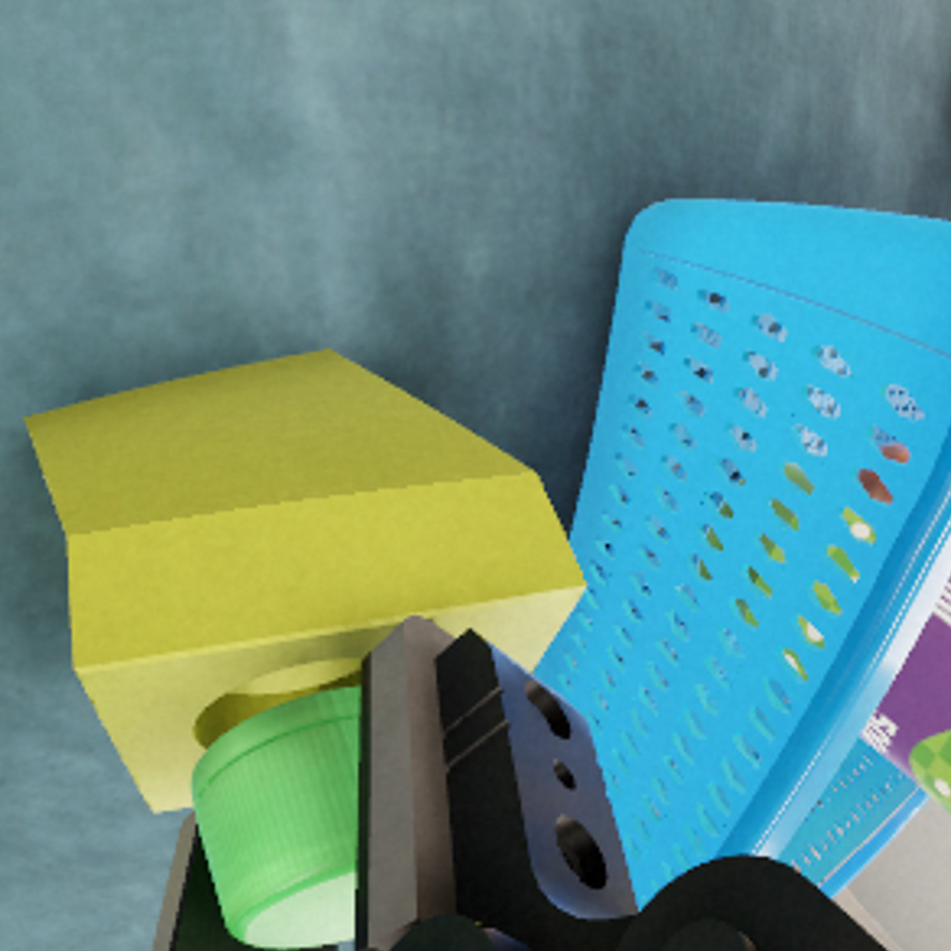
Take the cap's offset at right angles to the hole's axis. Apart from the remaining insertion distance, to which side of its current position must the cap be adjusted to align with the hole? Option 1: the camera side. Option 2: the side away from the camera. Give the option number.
2
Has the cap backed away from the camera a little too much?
No
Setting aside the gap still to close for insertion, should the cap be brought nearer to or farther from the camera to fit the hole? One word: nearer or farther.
farther
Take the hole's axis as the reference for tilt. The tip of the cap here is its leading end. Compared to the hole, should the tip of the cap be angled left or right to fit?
Right.
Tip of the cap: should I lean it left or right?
Right.
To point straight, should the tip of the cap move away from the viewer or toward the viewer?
toward
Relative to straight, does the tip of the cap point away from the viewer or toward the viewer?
away
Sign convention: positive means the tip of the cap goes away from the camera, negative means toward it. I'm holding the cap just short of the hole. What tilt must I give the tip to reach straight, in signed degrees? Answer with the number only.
-9
